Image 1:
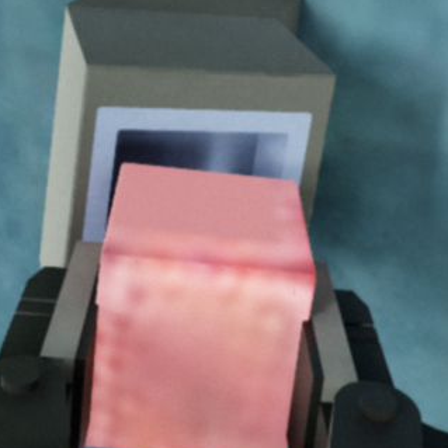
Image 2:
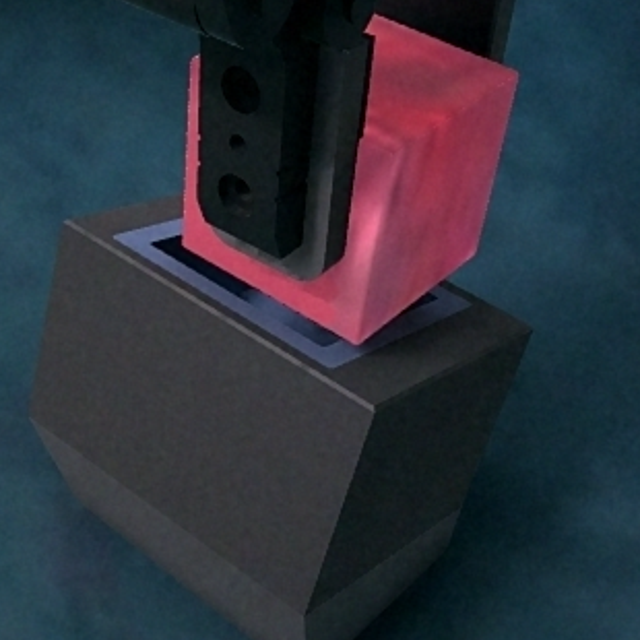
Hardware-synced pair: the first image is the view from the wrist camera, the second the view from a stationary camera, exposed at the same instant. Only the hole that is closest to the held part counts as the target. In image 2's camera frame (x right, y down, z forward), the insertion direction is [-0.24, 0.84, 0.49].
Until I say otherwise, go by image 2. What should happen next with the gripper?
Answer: Swing the held part's back end 7° right and 13° away from the camera, pivoting on its leading end. Move the held part 0.004 m left and 0.002 m away from the camera. Then slide it straight in.

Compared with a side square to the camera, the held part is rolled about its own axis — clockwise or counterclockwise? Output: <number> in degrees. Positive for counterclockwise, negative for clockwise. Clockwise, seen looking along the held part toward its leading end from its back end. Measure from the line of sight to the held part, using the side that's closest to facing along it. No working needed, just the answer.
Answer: -32

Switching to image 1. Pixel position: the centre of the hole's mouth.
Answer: (193, 215)

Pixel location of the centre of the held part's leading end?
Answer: (199, 253)

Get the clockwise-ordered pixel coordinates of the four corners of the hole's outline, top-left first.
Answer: (117, 129), (289, 133), (261, 292), (96, 298)

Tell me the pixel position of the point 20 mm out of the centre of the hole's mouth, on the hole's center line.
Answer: (218, 270)

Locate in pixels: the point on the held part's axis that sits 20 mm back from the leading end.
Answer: (197, 312)

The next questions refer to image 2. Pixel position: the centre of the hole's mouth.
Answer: (297, 271)

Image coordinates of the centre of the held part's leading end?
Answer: (330, 250)

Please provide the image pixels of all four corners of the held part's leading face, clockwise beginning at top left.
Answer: (180, 246), (308, 169), (476, 254), (357, 347)

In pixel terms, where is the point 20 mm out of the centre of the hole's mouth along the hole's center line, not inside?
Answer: (328, 163)

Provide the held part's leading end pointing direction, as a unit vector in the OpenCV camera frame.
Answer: [-0.08, 0.74, 0.66]

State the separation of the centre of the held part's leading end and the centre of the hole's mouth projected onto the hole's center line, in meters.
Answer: 0.006

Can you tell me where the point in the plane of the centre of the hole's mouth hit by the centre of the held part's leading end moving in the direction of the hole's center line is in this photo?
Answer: (320, 283)

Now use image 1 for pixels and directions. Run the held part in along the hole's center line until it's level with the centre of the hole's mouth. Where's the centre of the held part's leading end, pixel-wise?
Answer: (191, 236)

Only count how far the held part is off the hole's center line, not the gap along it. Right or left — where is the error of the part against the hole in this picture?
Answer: Left

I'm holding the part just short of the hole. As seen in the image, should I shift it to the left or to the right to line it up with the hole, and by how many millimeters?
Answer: To the right, 2 mm
